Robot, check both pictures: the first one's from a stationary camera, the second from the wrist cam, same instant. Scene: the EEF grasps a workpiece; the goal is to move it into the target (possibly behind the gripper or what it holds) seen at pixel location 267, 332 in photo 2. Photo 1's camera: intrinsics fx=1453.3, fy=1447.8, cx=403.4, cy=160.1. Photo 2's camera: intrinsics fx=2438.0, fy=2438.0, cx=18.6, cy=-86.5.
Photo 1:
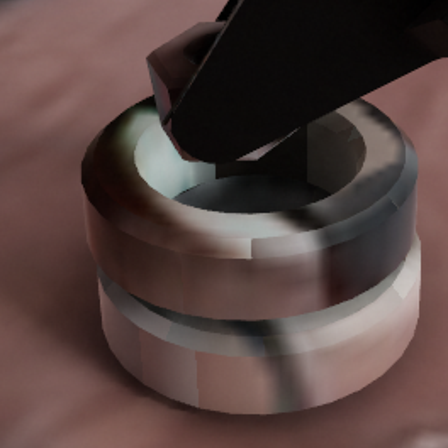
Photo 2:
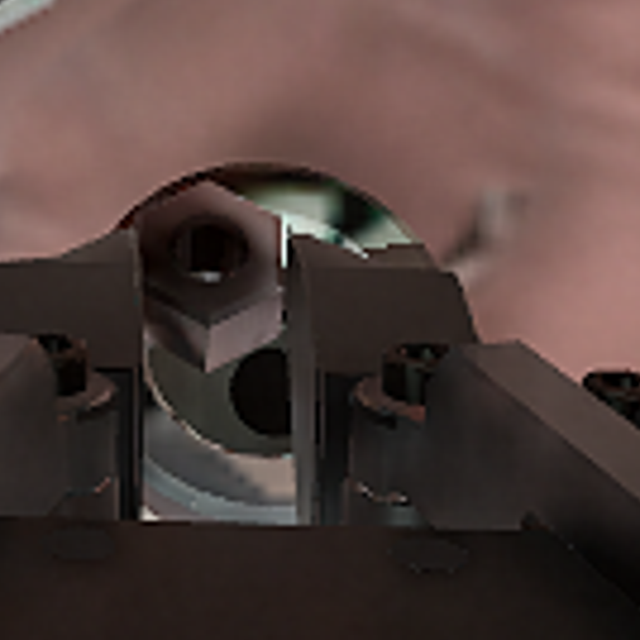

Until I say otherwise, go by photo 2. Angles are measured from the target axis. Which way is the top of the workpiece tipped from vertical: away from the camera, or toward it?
away

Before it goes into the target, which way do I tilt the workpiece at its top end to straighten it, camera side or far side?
Camera side

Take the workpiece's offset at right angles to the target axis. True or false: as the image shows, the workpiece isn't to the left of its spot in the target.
False
